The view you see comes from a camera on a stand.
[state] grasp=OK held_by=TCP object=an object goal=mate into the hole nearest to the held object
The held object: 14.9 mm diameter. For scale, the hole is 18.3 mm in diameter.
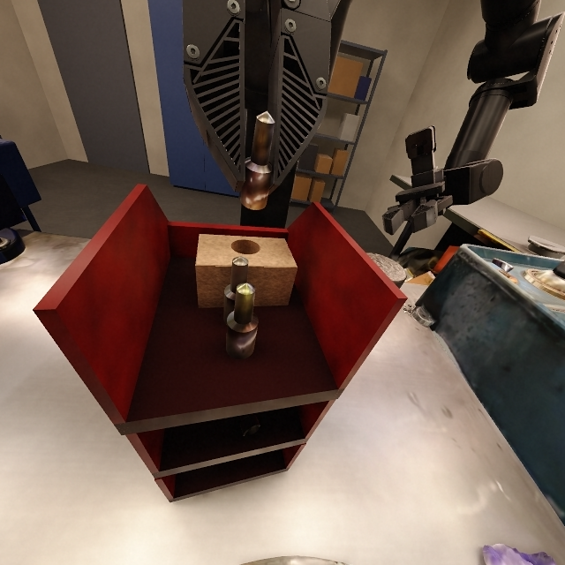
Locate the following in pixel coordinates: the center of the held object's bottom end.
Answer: (253, 201)

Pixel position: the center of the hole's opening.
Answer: (245, 246)

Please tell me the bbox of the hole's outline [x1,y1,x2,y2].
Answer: [231, 239, 260, 254]

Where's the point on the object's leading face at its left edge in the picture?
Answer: (240, 199)

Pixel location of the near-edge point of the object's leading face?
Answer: (252, 209)

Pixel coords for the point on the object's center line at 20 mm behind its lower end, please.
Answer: (258, 167)

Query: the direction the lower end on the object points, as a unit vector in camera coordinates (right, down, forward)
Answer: [-0.23, 0.57, 0.79]

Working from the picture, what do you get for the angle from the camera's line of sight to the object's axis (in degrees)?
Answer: 55

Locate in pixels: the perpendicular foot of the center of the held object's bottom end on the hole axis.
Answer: (249, 203)

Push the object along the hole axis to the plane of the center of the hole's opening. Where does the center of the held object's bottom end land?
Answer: (249, 243)

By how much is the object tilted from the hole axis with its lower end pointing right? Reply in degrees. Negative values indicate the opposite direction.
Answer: -2

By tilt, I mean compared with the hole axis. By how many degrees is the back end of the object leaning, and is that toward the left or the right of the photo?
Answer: 2°, toward the right.

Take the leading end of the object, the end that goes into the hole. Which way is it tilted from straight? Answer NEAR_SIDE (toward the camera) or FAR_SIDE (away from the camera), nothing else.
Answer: FAR_SIDE

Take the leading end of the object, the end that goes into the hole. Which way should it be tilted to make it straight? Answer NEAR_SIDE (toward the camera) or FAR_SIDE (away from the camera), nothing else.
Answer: NEAR_SIDE

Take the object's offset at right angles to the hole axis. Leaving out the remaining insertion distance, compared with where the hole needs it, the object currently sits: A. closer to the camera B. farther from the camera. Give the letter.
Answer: B

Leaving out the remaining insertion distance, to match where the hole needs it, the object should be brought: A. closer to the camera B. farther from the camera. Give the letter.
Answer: A
